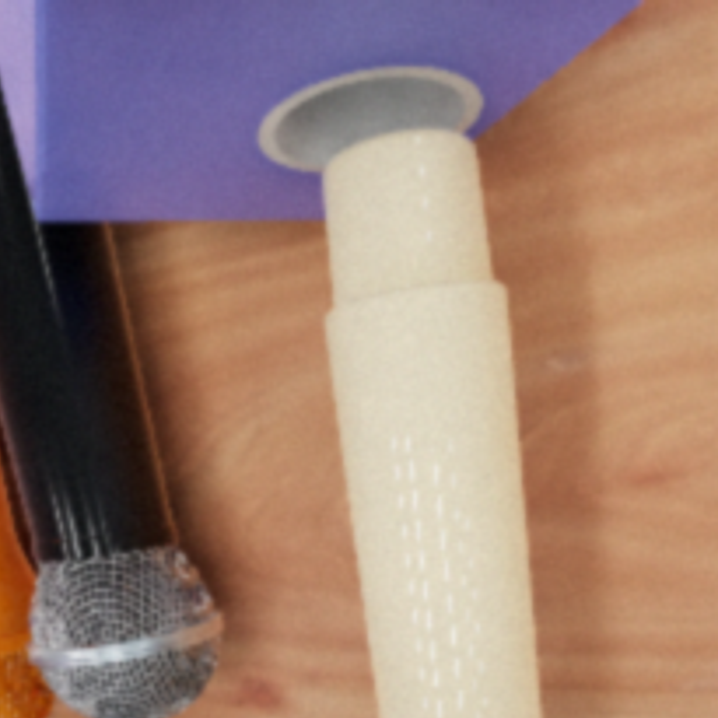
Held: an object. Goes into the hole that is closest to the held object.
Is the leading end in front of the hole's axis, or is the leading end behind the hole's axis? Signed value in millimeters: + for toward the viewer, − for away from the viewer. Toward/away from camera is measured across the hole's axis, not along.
6
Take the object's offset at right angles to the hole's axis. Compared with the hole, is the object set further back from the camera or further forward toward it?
Further forward
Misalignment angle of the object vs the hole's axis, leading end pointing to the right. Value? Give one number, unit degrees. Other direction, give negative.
0
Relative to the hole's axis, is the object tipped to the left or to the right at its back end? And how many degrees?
0°
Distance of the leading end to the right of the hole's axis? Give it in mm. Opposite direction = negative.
4
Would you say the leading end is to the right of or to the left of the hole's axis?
right
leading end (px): [397, 160]
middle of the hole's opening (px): [369, 127]
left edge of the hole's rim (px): [275, 144]
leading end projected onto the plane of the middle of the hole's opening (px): [391, 105]
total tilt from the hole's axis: 0°
